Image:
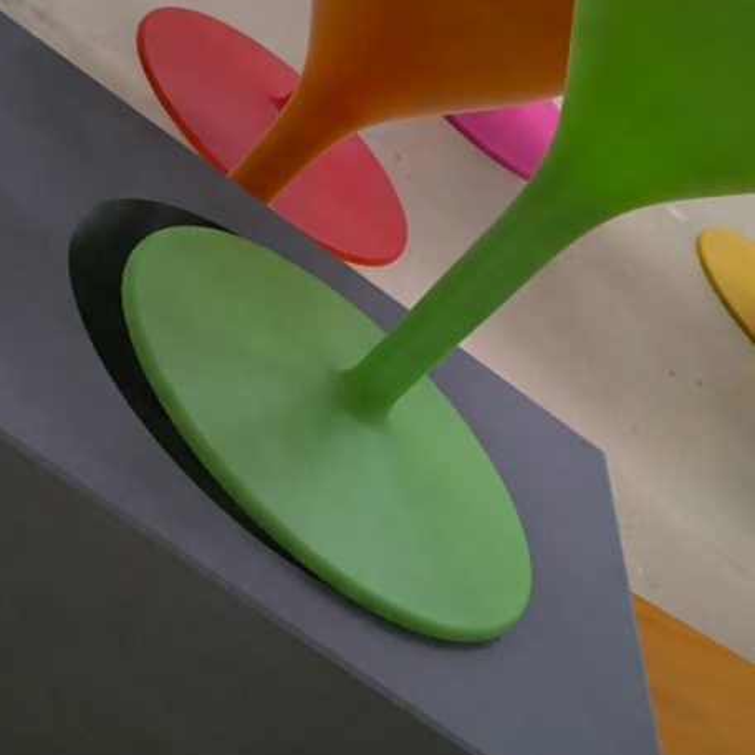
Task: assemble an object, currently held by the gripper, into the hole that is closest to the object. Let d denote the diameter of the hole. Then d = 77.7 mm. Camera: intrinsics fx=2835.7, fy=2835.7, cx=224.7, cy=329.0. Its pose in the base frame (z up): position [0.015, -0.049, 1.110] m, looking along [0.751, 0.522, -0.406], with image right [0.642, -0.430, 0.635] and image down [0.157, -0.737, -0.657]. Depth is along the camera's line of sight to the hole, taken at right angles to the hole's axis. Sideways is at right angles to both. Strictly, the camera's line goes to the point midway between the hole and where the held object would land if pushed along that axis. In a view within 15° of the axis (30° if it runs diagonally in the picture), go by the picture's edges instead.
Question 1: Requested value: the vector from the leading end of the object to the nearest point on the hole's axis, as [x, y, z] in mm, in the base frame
[-4.8, 5.8, 0.0]

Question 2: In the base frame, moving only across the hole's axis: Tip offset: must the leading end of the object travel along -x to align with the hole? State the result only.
yes

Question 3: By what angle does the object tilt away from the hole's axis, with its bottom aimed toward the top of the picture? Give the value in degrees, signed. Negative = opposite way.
0.2

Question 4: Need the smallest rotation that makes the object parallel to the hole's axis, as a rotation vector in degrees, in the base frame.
[0, 0, 0]

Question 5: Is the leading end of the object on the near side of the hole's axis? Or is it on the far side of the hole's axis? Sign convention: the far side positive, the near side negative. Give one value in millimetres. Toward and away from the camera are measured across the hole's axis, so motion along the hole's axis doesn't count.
1.0

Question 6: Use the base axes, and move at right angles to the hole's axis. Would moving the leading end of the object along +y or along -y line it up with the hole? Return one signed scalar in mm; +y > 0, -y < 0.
5.8

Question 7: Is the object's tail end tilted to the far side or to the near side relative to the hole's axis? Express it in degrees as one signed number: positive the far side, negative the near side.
0.0

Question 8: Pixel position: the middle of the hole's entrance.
(284, 400)

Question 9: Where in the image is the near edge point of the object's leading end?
(245, 516)

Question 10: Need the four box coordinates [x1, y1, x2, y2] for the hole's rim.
[69, 199, 487, 616]

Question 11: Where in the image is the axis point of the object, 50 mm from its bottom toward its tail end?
(568, 194)

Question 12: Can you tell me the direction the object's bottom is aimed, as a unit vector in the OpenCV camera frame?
[-0.64, 0.65, 0.41]

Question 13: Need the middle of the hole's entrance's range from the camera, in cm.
40.3 cm

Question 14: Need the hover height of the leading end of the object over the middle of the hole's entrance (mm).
0.8 mm

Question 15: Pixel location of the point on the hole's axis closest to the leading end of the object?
(288, 396)

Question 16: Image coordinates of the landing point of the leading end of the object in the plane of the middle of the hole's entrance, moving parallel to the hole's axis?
(323, 435)
